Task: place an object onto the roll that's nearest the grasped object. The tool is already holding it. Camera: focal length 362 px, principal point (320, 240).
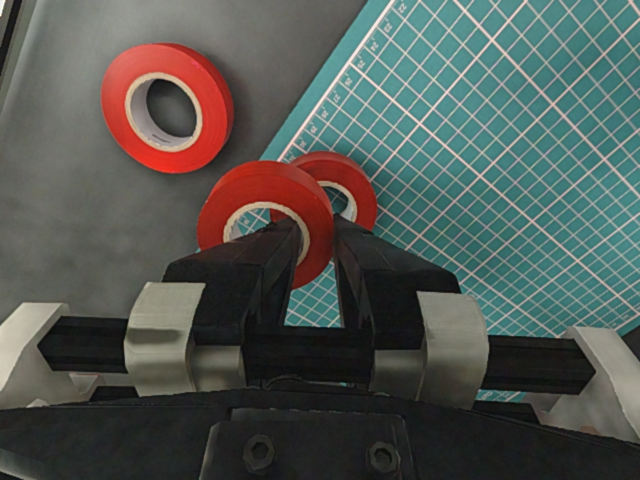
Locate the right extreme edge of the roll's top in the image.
(377, 217)
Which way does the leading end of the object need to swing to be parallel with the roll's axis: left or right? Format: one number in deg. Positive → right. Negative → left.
1
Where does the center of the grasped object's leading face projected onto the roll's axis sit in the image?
(324, 237)
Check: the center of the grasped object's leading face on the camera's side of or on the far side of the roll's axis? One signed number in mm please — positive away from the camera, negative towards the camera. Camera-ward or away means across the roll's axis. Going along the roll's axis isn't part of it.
-7.2
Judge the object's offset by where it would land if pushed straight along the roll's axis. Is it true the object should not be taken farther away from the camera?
No
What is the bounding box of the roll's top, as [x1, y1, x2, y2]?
[269, 160, 377, 258]
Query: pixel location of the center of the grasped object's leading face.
(270, 220)
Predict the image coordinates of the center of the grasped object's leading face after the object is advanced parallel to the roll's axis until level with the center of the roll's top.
(275, 198)
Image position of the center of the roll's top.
(323, 213)
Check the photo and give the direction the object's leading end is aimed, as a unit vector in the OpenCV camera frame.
[-0.03, -0.51, 0.86]
